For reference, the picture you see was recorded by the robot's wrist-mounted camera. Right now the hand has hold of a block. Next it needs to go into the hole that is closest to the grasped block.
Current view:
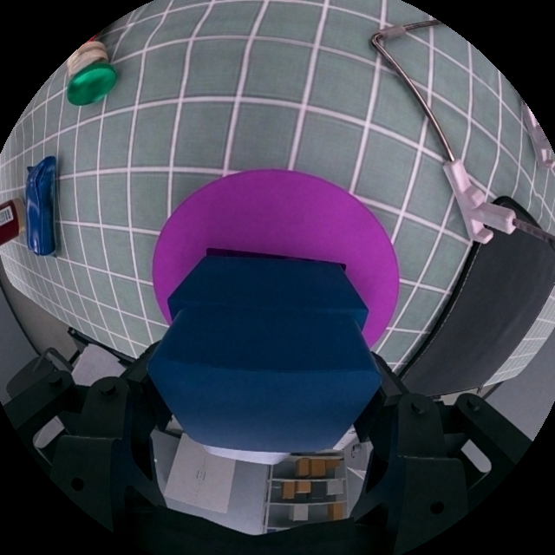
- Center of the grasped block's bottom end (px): (268,316)
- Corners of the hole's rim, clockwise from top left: (206,247), (347,264), (317,357), (215,344)
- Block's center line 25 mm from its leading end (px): (266,351)
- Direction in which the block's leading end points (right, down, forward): [0.00, -0.43, 0.90]
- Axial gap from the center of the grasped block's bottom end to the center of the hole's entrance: 4.6 mm
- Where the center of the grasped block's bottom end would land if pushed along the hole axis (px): (269,310)
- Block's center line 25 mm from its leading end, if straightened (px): (262,353)

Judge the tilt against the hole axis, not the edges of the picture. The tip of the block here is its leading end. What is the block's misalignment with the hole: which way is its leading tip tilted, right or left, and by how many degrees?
Left, 3.4 degrees

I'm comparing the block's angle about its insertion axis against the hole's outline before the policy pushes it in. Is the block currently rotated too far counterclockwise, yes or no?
Yes.

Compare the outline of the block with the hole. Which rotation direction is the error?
Counterclockwise

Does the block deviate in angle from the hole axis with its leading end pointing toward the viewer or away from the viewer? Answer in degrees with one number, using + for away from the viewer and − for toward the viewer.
4.0

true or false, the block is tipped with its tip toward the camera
false
